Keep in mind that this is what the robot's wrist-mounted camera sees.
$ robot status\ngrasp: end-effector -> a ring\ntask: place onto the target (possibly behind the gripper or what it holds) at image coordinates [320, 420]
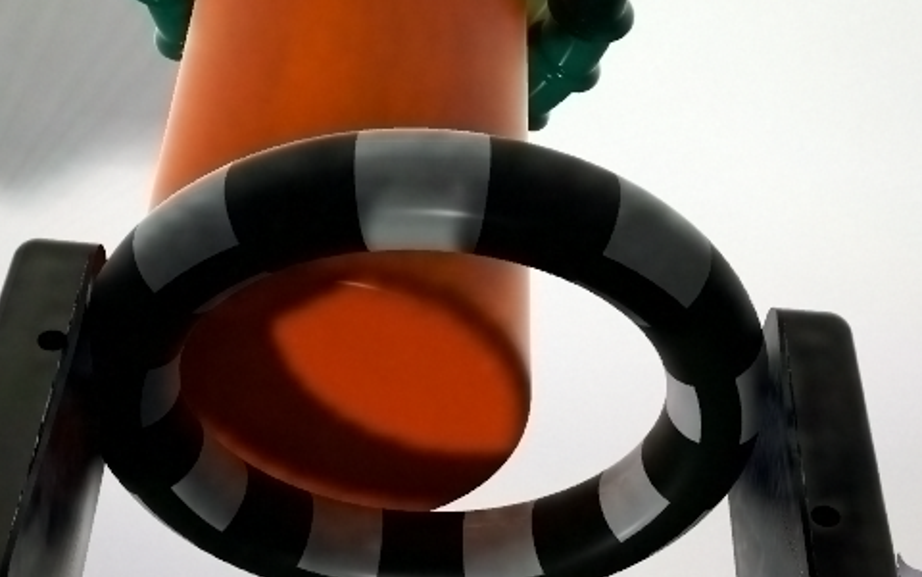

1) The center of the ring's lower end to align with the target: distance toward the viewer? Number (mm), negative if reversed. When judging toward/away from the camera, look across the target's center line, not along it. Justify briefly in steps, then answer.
Leading end at (424, 355), target at (320, 420)
Gap along the axis ≈ 2.4 mm
Pushed straight on, it lands at (425, 335)
Its miss has a component of 93.6 px toward the viewer
Scale that way ≈ 6.83 px/mm
Offset = 93.6 / 6.83 = 13.7 mm
=> -13.7

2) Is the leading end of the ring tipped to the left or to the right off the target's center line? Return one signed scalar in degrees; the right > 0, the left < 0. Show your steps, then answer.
Leading end at (424, 355)
10 mm back along its center line: (420, 445)
If it were straight, that would be at (419, 444)
The difference has a component of 1.0 px to the right
At about 11.68 px/mm, that's 1.0 / 11.68 = 0.1 mm
Its back end leans asin(0.1 / 10) = 1° that way, so its leading end points to the left
=> -1

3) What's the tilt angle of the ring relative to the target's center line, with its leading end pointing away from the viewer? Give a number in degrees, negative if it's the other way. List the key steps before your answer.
If it were straight, the ring would be seen about 50° from end-on
It's seen about 50° from end-on
Its back end leans 50 - 50 = 0°
=> 0

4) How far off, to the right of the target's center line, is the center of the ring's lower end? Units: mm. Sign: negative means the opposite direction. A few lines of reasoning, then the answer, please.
Leading end at (424, 355), target at (320, 420)
Gap along the axis ≈ 2.4 mm
Pushed straight on, it lands at (425, 335)
Its miss has a component of 98.2 px to the right
Scale that way ≈ 10.76 px/mm
Offset = 98.2 / 10.76 = 9.1 mm
=> 9.1
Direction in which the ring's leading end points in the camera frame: [0.01, -0.77, 0.64]
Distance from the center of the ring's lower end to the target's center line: 16.5 mm
